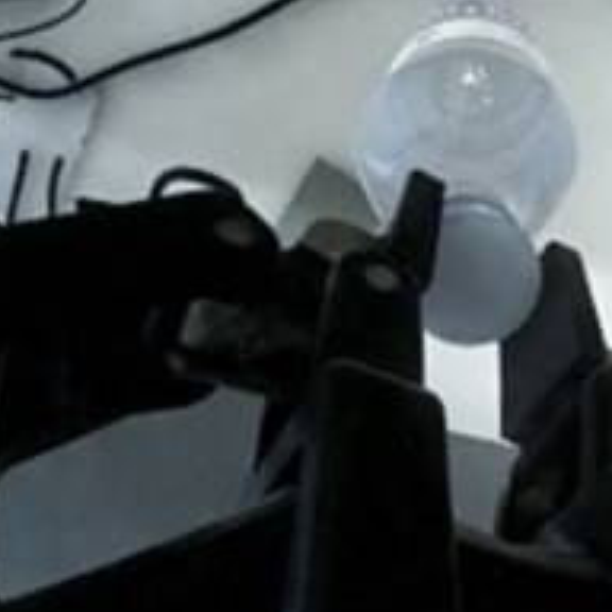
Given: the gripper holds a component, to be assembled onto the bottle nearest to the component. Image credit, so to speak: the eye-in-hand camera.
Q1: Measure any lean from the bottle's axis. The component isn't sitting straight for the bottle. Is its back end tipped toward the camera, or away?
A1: Toward
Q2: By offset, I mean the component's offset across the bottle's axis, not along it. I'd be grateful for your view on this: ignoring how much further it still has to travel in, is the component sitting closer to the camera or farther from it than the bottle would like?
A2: closer
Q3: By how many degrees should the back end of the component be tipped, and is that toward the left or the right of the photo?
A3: 8°, toward the left.
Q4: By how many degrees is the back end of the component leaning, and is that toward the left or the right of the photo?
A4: 8°, toward the right.
